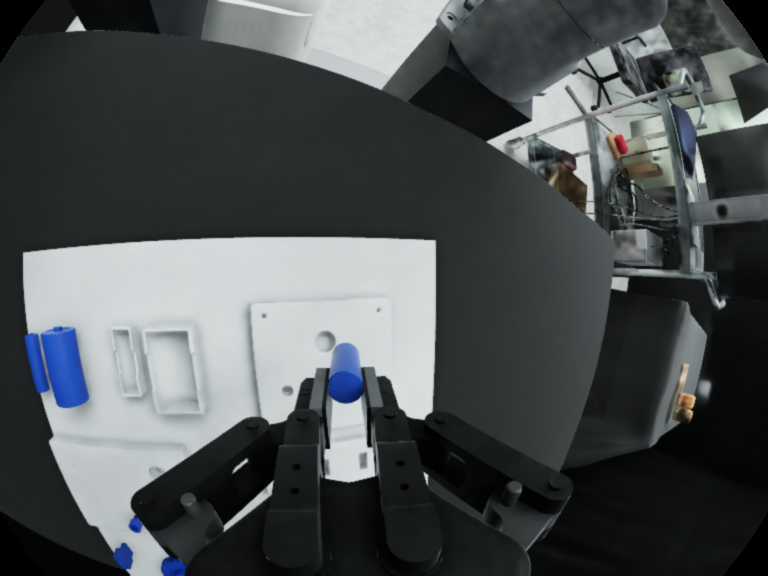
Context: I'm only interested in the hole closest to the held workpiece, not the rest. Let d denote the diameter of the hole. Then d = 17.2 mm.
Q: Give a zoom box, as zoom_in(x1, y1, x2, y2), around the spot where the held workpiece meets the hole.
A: zoom_in(300, 290, 420, 410)
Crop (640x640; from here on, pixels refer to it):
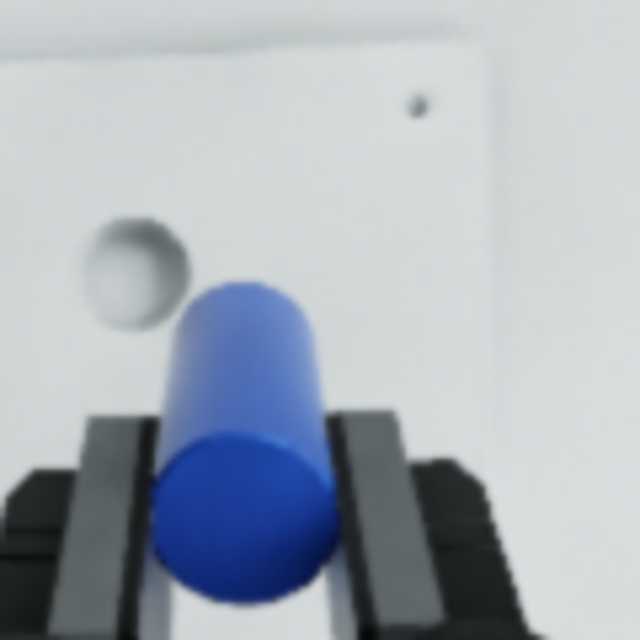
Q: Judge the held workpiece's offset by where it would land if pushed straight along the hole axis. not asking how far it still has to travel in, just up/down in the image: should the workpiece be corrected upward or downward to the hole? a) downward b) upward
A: a
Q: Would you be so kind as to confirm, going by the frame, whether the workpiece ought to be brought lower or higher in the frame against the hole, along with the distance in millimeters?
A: Lower, 5 mm
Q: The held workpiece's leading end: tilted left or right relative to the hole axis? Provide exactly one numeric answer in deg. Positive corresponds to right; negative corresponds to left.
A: 15
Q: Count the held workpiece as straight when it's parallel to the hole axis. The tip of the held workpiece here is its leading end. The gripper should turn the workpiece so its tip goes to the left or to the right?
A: So the tip goes to the left.
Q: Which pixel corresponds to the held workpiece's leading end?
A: (243, 349)
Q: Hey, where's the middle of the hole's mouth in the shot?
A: (132, 276)
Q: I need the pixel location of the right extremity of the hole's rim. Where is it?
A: (190, 271)
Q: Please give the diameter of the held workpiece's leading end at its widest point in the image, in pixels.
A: 145 px
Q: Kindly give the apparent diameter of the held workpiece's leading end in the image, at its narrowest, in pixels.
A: 137 px
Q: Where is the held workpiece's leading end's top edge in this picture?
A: (241, 279)
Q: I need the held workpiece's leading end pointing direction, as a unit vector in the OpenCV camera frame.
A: [-0.12, -0.08, 0.99]
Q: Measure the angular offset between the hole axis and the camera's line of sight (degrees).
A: 18°
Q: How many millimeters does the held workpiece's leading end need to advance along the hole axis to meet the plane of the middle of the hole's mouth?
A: Hard to tell at this size: roughly 53 to 78 mm. A closer look would help.
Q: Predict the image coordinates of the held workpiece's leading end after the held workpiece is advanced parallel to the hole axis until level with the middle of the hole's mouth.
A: (140, 242)
